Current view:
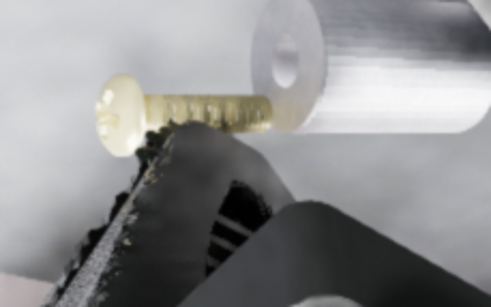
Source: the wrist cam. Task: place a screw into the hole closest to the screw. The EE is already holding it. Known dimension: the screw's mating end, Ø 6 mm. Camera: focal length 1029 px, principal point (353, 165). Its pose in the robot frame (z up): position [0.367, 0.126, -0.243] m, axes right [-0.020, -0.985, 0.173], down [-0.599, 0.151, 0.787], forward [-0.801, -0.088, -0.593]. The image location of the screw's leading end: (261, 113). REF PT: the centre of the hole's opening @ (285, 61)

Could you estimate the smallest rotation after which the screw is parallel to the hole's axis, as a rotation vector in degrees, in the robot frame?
[-5, 1, 4]

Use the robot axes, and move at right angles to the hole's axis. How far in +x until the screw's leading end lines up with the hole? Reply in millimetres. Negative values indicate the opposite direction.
9

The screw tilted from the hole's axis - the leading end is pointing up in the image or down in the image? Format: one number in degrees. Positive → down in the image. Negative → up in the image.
-1

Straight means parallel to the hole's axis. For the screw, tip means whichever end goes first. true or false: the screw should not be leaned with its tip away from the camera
true

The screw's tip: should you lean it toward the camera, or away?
toward

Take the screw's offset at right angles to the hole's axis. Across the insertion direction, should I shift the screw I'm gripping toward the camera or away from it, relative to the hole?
I should shift it toward the camera.

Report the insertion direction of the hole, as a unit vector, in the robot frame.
[-0.46, -0.86, -0.22]
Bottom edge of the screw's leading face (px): (261, 132)
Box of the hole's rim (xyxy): [271, 34, 298, 87]
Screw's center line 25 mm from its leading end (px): (121, 115)
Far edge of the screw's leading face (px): (250, 113)
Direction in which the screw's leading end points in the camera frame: [0.75, -0.04, 0.66]
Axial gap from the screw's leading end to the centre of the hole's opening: 0 mm
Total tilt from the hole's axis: 6°
